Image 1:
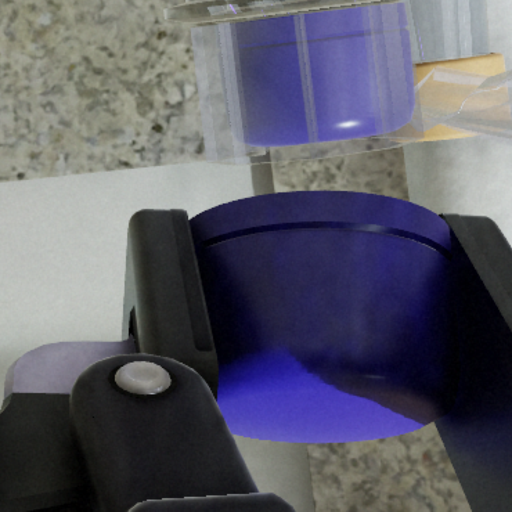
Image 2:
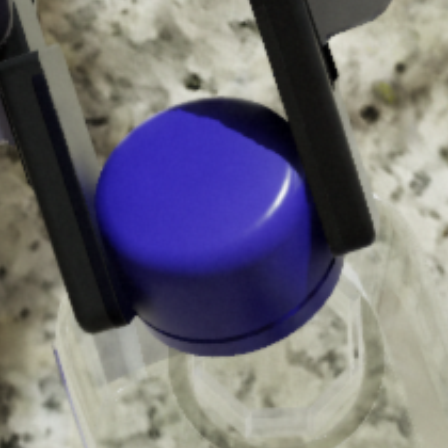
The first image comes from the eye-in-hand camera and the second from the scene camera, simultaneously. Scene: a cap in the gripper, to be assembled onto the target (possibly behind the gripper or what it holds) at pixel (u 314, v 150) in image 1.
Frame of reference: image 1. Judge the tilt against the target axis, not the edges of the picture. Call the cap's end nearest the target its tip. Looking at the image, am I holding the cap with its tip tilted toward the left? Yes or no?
No

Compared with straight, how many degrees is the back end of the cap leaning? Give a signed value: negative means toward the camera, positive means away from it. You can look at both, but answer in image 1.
-28°

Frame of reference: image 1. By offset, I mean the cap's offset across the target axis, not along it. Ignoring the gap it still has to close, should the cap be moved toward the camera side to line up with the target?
No

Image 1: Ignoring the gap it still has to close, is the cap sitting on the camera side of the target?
Yes

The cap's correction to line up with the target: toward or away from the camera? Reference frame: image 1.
Away

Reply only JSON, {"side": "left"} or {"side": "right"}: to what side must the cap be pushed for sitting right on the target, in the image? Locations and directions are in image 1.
{"side": "right"}

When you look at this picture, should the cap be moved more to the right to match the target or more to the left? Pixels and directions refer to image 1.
right
